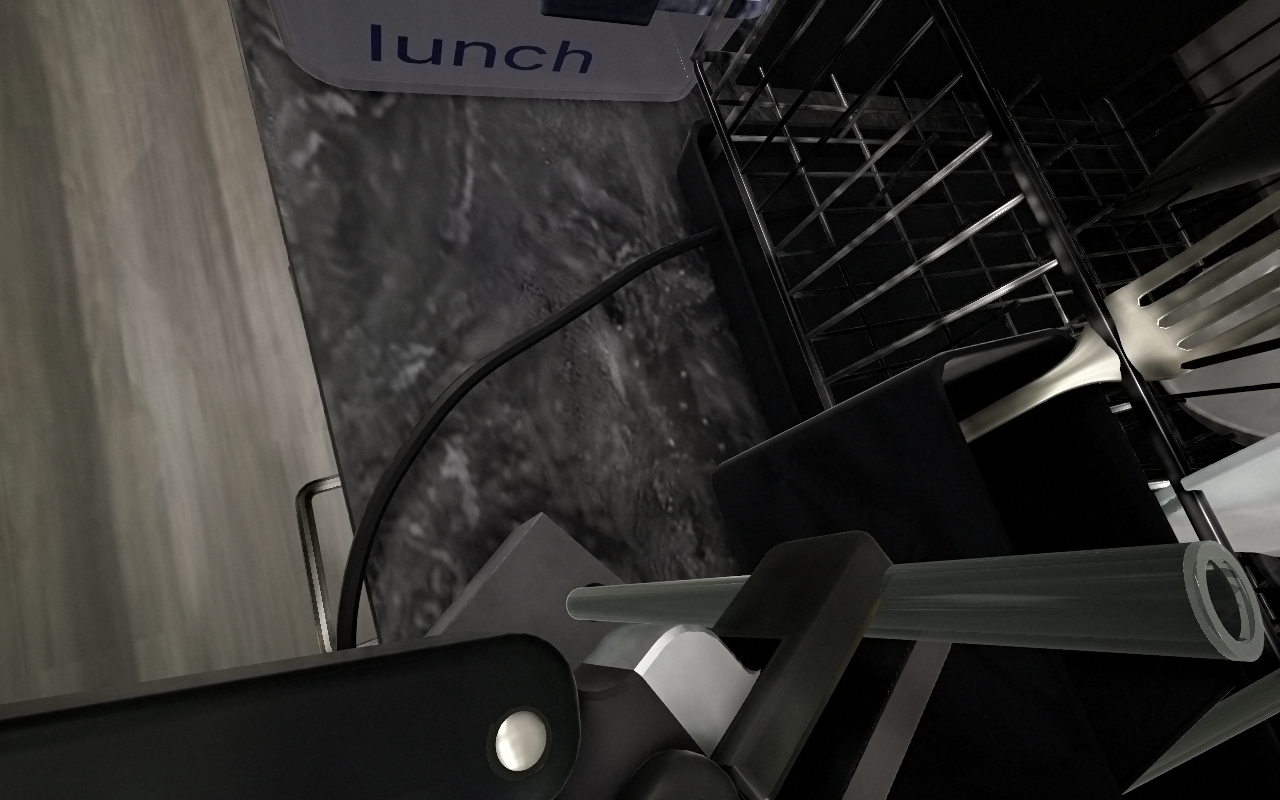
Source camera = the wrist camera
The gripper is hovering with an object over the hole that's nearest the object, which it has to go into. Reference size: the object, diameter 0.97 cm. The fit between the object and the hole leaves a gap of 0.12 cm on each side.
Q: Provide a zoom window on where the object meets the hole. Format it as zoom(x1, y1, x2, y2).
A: zoom(520, 560, 650, 690)
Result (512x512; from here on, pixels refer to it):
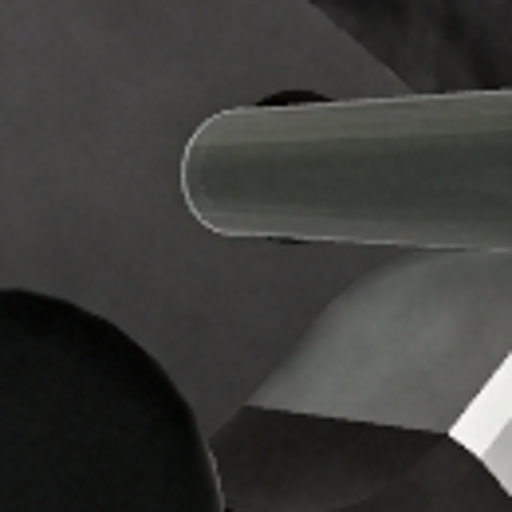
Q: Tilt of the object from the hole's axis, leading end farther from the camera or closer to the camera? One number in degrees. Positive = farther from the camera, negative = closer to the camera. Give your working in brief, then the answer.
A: Leading end at (238, 171)
30 mm back along its center line: (384, 170)
If it were straight, that would be at (356, 171)
The difference has a component of 28.3 px farther from the camera
At about 13.35 px/mm, that's 28.3 / 13.35 = 2.1 mm
Its rear end leans asin(2.1 / 30) = 4° that way, so its leading end points closer to the camera
Answer: -4
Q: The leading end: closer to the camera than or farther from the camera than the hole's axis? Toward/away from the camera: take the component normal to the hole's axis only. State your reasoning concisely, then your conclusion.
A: Leading end at (238, 171), hole at (295, 165)
Gap along the axis ≈ 2.2 mm
Pushed straight in, it lands at (230, 171)
Its miss has a component of 64.8 px closer to the camera
Scale that way ≈ 11.5 px/mm
Offset = 64.8 / 11.5 = 5.6 mm
Answer: Closer
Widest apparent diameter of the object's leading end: 126 px
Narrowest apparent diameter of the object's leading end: 111 px
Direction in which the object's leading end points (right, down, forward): [-0.44, 0.31, 0.85]
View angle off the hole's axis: 17°
